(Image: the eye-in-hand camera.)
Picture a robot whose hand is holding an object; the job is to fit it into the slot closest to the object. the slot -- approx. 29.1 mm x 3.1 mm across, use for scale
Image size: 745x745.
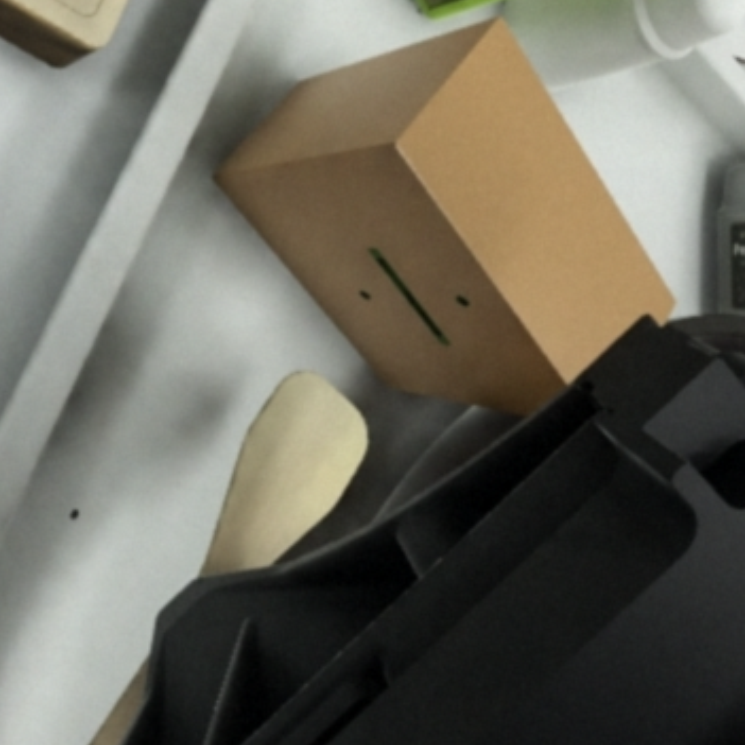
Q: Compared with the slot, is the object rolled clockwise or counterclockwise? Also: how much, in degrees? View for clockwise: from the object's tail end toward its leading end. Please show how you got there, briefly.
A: Across its leading end, its midline runs from [310, 366] to [366, 419]
Matched to the slot, that would run from [315, 366] to [361, 419]
So it's rolled about 11° counterclockwise
So: Counterclockwise, 11 degrees
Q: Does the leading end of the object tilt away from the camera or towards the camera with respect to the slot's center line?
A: Away
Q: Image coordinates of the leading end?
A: [338, 393]
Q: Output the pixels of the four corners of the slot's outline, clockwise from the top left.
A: [375, 257], [382, 257], [444, 336], [435, 335]
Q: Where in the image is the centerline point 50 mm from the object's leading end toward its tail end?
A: [224, 574]
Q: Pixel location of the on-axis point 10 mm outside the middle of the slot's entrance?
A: [389, 326]
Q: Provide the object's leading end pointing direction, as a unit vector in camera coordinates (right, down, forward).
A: [0.54, -0.69, 0.49]
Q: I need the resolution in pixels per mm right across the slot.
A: 4.0
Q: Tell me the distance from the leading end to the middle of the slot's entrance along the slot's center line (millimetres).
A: 31.1 mm
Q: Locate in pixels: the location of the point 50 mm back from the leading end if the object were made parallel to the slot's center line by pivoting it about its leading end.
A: [210, 567]
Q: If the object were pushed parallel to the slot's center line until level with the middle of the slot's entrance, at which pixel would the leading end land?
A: [406, 300]
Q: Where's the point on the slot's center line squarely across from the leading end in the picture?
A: [341, 391]
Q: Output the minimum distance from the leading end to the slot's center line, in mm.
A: 2.6 mm
